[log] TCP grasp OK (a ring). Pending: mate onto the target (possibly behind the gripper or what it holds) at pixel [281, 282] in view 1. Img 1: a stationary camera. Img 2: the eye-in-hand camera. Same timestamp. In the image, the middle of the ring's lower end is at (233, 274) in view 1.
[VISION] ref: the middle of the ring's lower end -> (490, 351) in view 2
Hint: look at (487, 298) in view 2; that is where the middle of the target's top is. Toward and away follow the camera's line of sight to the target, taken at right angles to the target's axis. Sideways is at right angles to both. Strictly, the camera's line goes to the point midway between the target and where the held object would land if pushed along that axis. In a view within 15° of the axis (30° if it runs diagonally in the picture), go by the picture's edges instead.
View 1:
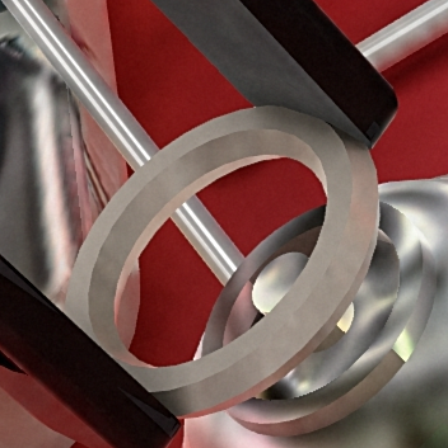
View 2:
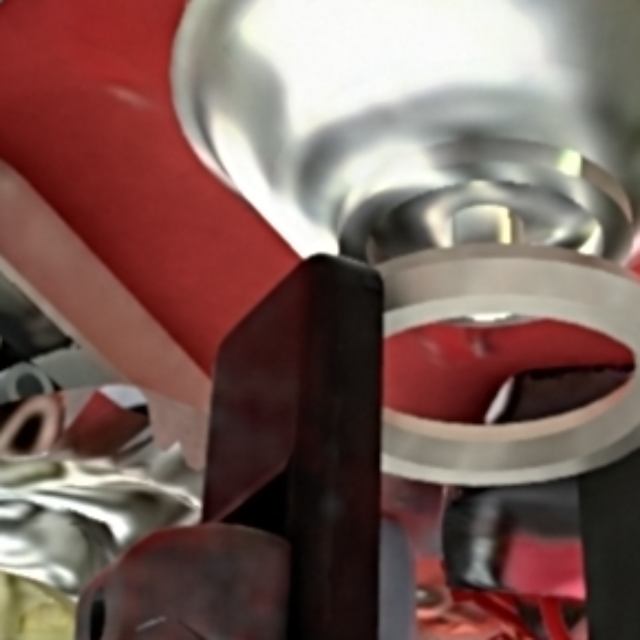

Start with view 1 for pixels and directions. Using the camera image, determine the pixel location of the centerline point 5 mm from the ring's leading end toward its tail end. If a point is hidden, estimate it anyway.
(208, 249)
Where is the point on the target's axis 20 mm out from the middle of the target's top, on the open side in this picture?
(177, 181)
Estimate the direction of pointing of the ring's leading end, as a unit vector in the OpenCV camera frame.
[0.54, 0.53, 0.66]
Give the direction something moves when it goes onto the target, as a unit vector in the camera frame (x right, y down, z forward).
[0.55, 0.52, 0.65]
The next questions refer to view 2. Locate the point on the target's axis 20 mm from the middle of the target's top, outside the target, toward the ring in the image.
(496, 483)
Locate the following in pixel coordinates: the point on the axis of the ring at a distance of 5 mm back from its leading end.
(492, 395)
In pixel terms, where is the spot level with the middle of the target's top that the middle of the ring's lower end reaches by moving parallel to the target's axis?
(489, 318)
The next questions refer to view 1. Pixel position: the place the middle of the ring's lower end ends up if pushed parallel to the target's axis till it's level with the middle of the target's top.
(253, 292)
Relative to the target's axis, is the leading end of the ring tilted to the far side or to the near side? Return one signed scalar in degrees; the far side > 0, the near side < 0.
0.3
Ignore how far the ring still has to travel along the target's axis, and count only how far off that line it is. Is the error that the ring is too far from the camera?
Yes
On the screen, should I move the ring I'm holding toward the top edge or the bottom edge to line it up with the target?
top
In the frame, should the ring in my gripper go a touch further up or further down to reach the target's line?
up
